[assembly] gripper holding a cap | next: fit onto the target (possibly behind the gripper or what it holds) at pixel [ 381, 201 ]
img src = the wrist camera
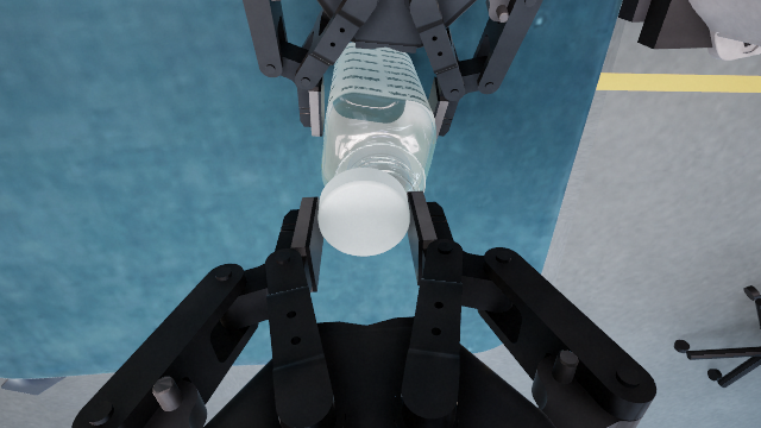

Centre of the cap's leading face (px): [363, 206]
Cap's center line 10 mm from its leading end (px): [364, 219]
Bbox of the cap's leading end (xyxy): [319, 167, 407, 241]
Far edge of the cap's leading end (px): [366, 241]
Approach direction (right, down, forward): [-0.05, -0.58, 0.81]
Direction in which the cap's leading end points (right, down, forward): [-0.05, -0.57, 0.82]
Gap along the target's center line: 5.0 mm
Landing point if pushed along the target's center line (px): [363, 200]
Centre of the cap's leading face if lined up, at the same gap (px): [381, 207]
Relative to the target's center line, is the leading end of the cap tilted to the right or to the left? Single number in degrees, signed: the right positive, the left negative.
0
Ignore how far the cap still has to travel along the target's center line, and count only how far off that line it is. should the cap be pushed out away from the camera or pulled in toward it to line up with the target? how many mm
pushed out away from the camera, 1.0 mm
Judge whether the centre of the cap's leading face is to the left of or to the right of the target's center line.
Left
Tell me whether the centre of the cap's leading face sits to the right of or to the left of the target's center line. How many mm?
Left, 7.9 mm
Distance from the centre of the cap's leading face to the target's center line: 8.0 mm
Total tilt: 1°
